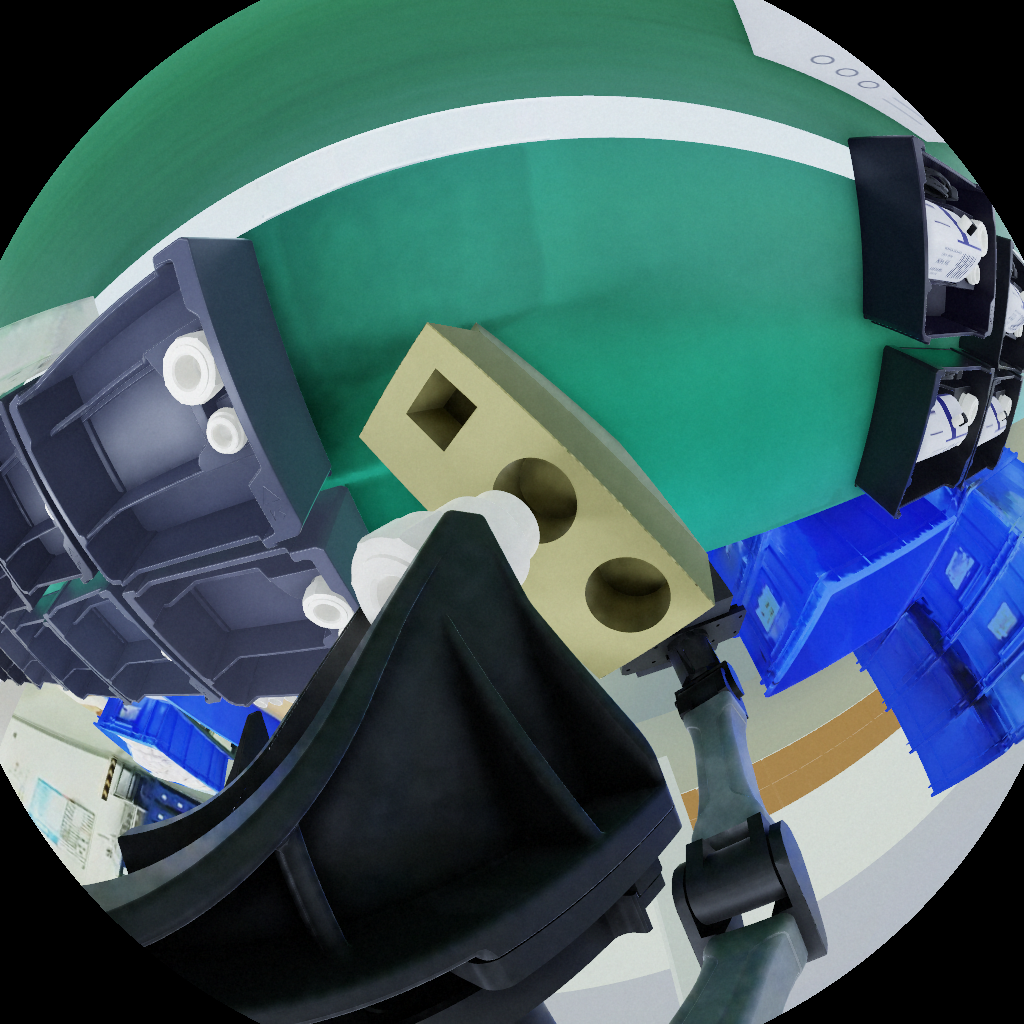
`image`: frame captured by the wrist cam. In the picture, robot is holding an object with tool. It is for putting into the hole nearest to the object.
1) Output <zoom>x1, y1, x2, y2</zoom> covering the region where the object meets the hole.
<zoom>410, 430, 580, 600</zoom>
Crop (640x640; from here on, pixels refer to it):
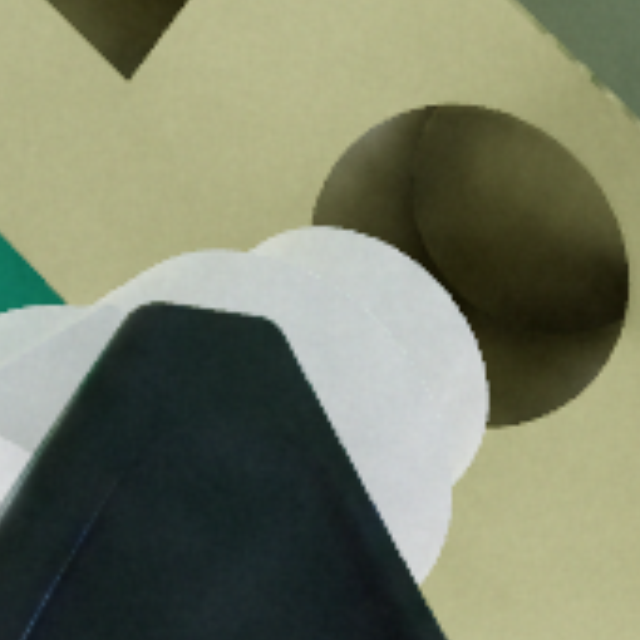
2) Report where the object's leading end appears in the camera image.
(349, 369)
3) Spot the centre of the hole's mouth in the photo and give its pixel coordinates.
(463, 271)
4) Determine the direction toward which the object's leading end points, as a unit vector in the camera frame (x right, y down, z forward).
[0.45, -0.37, 0.81]
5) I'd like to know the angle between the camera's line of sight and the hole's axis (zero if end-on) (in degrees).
26.0°
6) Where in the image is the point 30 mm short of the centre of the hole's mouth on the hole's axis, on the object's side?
(360, 361)
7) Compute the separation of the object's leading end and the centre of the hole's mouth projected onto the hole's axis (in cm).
2.85 cm
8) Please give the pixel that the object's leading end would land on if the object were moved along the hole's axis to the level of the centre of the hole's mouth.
(448, 283)
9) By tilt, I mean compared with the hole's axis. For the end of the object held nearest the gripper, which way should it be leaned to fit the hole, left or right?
right
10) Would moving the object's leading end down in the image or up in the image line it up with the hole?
Up
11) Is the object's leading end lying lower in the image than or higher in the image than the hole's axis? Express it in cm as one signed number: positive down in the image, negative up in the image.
0.17
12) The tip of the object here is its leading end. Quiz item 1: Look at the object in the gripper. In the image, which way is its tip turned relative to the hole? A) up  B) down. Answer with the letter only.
A
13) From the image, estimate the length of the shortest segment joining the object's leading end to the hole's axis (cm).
0.25 cm
